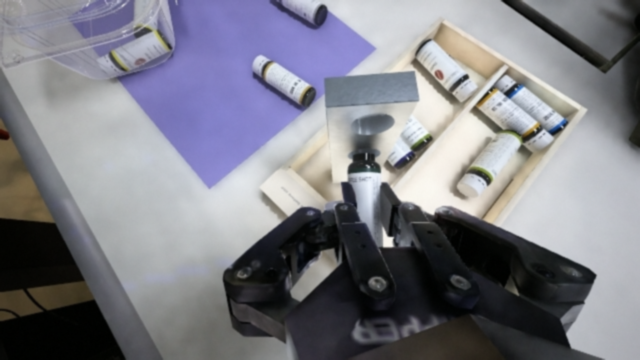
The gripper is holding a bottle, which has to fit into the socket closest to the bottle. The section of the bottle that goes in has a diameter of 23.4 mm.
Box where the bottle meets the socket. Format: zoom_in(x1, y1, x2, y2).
zoom_in(310, 130, 440, 260)
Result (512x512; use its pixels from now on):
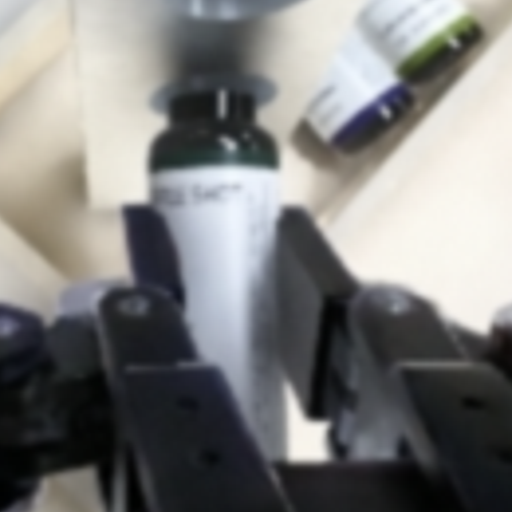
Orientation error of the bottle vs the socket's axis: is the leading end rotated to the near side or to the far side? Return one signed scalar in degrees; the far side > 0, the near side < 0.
-9
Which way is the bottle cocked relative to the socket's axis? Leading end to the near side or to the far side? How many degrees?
near side, 9 degrees
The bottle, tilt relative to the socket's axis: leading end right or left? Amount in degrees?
right, 3 degrees
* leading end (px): (210, 100)
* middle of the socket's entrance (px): (212, 98)
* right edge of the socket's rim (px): (278, 91)
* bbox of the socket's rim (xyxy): [148, 72, 278, 120]
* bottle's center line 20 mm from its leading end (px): (213, 208)
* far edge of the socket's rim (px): (214, 119)
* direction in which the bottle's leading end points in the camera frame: [-0.01, -0.99, 0.10]
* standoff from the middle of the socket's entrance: 1.7 mm
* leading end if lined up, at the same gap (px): (213, 106)
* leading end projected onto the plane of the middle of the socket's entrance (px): (210, 91)
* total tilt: 10 degrees
